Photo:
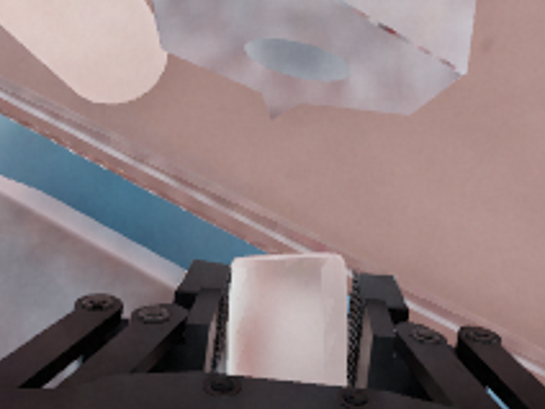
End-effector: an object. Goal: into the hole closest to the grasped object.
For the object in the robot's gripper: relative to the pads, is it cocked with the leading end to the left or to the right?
left

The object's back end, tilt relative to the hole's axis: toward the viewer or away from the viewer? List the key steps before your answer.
If it were straight, the object would be seen about 88° from end-on
It's seen about 93° from end-on
Its back end leans 93 - 88 = 5° away from the viewer, so its leading end points toward the viewer
Answer: away

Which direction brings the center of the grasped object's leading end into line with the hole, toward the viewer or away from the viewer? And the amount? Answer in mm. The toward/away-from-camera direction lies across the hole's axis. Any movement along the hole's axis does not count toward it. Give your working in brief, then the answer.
Leading end at (287, 256), hole at (297, 61)
Gap along the axis ≈ 40.3 mm
Pushed straight in, it lands at (328, 76)
Its miss has a component of 7.9 px away from the viewer
Scale that way ≈ 1.36 px/mm
Offset = 7.9 / 1.36 = 5.8 mm
Answer: 5.8 mm toward

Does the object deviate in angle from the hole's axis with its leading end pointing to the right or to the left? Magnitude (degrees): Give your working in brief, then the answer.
Leading end at (287, 256)
20 mm back along its center line: (288, 364)
If it were straight, that would be at (263, 363)
The difference has a component of 24.9 px to the right
At about 5.05 px/mm, that's 24.9 / 5.05 = 4.9 mm
Its back end leans asin(4.9 / 20) = 14° that way, so its leading end points to the left
Answer: 14° left
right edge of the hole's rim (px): (350, 73)
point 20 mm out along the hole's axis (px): (275, 147)
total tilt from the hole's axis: 15°
